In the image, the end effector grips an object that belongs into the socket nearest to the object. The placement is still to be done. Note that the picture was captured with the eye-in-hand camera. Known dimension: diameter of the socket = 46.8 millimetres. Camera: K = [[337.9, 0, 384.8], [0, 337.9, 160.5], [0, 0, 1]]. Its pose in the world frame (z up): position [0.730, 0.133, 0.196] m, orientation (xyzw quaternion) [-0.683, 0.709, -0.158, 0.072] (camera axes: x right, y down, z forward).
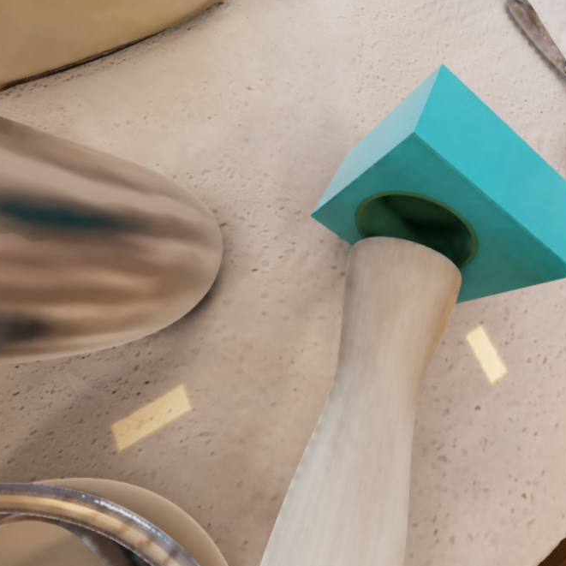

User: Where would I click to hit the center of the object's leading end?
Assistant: [406, 260]
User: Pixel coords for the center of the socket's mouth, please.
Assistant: [413, 235]
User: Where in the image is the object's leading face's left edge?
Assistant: [355, 245]
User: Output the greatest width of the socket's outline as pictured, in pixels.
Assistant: 118
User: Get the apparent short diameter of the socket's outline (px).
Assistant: 67
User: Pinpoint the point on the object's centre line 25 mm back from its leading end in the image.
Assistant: [390, 324]
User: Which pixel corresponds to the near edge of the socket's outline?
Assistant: [424, 198]
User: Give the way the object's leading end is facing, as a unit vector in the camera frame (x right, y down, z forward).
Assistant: [0.27, -0.76, 0.59]
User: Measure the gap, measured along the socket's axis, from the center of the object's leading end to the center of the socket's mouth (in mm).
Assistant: 6.9
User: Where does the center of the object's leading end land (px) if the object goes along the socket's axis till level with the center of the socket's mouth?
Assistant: [410, 246]
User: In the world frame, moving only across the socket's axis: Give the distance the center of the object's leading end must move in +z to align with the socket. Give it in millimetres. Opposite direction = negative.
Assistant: +7.5
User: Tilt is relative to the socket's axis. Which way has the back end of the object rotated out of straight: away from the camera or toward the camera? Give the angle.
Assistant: Away from the camera, 9°
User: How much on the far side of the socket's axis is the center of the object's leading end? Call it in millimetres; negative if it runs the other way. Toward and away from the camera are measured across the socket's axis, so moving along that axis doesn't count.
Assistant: +8.3
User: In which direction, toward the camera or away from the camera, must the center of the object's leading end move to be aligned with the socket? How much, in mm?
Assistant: 8.3 mm toward
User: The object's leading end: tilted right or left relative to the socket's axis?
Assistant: Left
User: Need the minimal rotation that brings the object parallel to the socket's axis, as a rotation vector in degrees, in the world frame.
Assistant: [2, 8, -4]
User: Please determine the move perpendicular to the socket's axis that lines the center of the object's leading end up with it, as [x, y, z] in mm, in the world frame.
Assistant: [3.7, -0.2, 7.5]
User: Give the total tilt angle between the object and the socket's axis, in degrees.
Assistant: 9
